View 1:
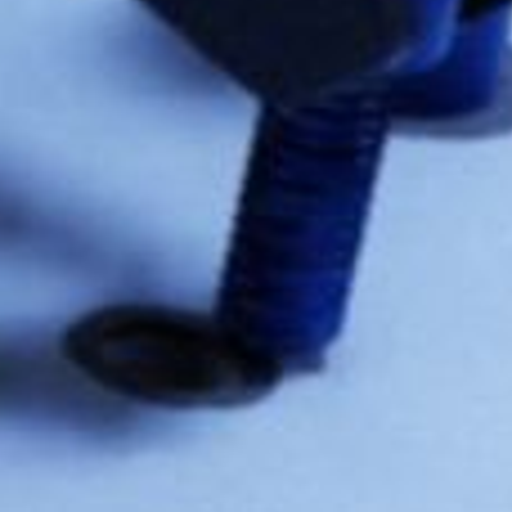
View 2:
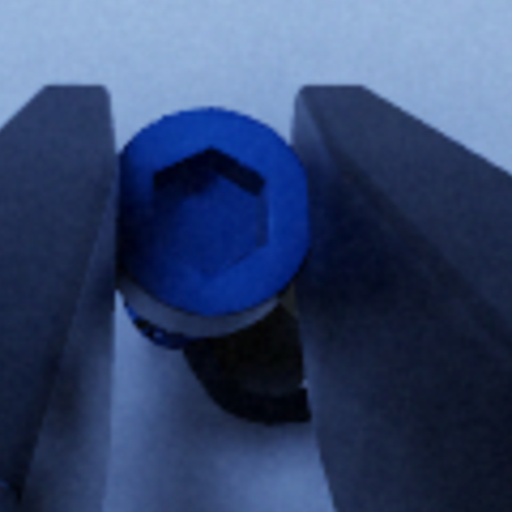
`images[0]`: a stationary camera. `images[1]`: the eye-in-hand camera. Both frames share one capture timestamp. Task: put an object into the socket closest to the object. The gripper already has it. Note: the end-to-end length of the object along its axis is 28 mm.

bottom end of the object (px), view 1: (276, 324)
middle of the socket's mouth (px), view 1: (172, 356)
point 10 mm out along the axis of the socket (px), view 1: (203, 211)
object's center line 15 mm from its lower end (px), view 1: (326, 107)
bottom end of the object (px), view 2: (175, 293)
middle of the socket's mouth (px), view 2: (270, 334)
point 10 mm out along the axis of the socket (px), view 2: (289, 313)
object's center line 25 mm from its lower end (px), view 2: (205, 220)
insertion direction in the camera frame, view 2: [-0.01, 0.34, 0.94]
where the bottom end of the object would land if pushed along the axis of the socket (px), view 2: (174, 296)
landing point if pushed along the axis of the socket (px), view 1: (273, 340)

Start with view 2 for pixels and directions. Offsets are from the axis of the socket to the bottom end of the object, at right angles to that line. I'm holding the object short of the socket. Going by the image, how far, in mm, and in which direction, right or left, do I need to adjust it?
7.0 mm, right

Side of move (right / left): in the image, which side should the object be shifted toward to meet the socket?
Right

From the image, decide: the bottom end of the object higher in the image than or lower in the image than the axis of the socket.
higher
